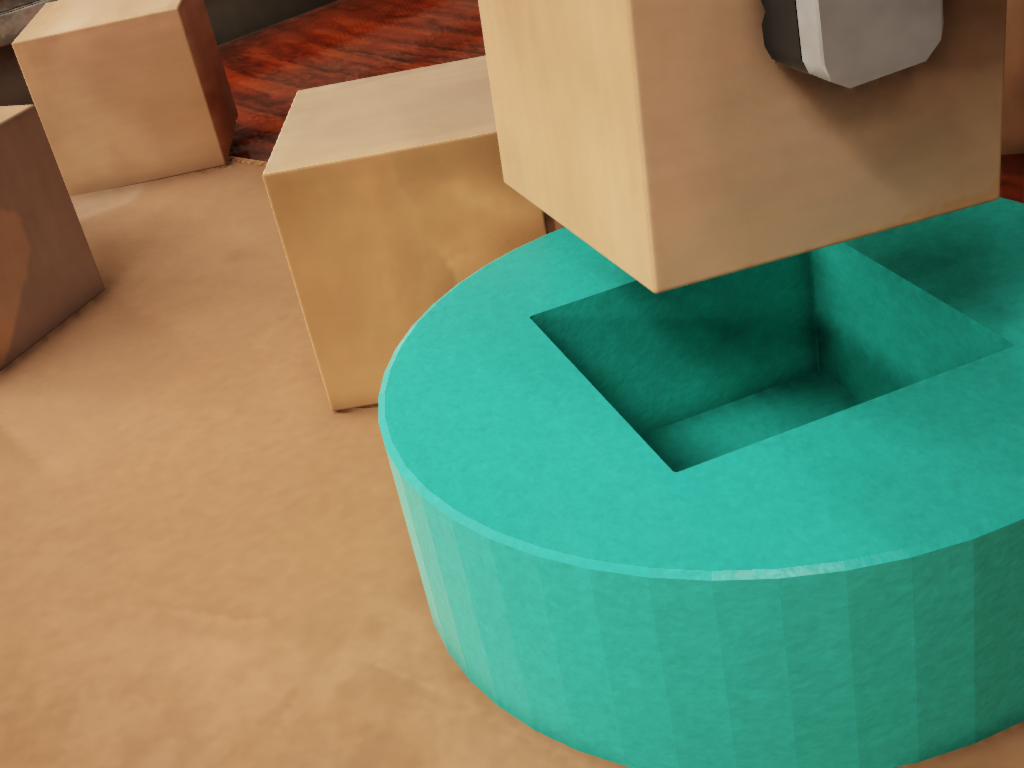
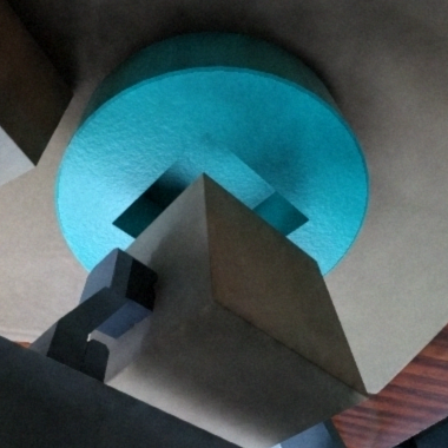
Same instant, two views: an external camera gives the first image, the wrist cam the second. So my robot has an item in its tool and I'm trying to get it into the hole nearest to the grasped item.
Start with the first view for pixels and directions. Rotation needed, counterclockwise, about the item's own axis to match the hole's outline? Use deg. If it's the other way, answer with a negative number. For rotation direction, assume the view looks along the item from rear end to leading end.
-1
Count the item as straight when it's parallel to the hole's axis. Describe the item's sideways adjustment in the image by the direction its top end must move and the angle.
Left, 3°
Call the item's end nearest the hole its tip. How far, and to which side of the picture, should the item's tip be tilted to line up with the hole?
3° to the right
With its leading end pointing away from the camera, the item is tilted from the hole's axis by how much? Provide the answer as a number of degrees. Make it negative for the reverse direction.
-3
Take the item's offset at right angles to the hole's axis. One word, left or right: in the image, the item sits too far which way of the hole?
left
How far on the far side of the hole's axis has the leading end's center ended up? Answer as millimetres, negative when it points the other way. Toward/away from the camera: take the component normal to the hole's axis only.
-0.2
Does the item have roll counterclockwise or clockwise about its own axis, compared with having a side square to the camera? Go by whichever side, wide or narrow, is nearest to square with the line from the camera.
Counterclockwise
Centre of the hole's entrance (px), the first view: (751, 329)
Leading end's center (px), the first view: (731, 191)
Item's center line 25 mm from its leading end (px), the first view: (724, 39)
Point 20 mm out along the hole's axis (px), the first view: (740, 225)
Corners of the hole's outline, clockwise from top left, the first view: (528, 316), (809, 222), (1016, 345), (674, 473)
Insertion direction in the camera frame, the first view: [0.18, 0.85, 0.50]
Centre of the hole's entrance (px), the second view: (209, 221)
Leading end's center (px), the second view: (209, 265)
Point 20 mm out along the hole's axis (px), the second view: (210, 253)
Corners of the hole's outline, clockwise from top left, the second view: (110, 223), (207, 130), (310, 220), (210, 288)
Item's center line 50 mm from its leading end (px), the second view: (219, 376)
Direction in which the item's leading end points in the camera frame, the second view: [0.00, -0.60, 0.80]
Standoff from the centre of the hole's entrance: 26.4 mm
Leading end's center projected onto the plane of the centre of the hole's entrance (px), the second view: (207, 222)
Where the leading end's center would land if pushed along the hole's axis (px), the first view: (746, 331)
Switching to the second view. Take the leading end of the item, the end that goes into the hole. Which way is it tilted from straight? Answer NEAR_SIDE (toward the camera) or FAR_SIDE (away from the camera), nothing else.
FAR_SIDE
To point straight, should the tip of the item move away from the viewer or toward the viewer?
toward
